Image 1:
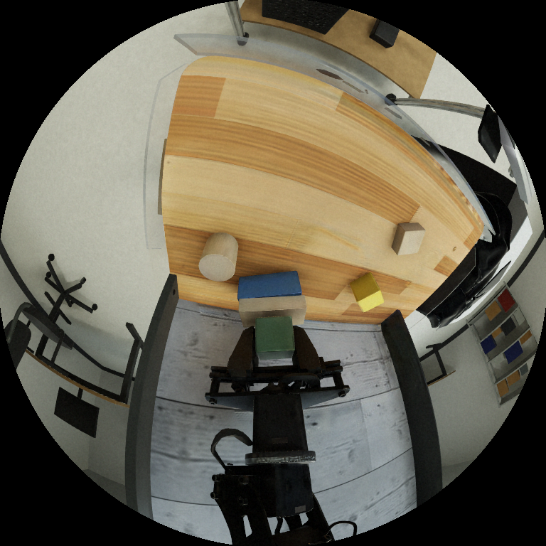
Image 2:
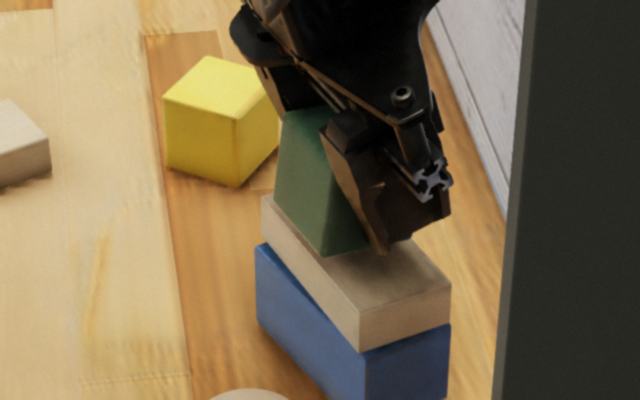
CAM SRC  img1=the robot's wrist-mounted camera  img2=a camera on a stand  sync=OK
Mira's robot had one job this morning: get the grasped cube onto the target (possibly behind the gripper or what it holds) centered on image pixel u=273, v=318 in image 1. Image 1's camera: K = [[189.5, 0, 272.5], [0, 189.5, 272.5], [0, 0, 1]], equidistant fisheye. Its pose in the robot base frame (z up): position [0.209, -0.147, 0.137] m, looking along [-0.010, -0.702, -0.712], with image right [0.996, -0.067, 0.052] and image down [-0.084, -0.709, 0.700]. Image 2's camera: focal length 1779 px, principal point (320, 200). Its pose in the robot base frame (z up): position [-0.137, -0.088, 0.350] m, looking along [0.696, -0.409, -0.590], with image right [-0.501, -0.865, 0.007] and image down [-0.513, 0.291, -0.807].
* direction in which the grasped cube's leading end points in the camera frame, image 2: [-0.11, 0.83, 0.55]
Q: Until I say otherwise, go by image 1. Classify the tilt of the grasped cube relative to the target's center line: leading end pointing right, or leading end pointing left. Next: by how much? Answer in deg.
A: right, 0.5 degrees
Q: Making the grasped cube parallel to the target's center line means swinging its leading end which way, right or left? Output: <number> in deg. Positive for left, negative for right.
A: 0.5
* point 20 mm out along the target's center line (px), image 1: (274, 338)
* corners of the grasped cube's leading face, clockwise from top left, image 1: (255, 316), (291, 314), (290, 328), (258, 329)
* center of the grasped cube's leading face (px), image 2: (341, 221)
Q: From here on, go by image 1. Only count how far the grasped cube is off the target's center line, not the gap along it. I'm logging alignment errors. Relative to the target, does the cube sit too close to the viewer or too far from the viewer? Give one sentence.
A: It sits too close to the viewer.
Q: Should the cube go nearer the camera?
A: No
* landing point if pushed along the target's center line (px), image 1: (273, 316)
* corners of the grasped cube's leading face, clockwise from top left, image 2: (270, 202), (360, 183), (413, 240), (321, 261)
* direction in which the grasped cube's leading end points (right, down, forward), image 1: [-0.05, -0.78, 0.63]
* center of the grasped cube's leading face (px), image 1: (273, 323)
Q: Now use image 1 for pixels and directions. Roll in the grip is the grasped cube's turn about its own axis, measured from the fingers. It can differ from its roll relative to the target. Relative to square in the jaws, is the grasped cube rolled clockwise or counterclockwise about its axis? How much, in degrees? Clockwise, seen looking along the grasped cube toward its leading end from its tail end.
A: counterclockwise, 0.5 degrees
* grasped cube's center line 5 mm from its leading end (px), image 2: (343, 206)
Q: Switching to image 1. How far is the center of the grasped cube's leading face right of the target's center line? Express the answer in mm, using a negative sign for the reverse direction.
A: 0
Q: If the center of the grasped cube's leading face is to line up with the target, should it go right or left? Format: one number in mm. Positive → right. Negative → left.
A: 0
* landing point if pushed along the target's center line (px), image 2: (341, 240)
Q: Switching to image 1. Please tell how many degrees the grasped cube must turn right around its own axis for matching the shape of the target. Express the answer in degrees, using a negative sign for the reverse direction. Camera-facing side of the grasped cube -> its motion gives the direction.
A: 0.5
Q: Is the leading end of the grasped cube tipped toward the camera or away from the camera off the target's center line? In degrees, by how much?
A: toward, 6.4 degrees
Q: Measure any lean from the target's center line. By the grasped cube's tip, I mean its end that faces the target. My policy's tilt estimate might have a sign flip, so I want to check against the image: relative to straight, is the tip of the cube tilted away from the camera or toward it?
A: The tip is tilted toward the camera.
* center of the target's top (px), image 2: (353, 237)
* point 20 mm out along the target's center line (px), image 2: (354, 179)
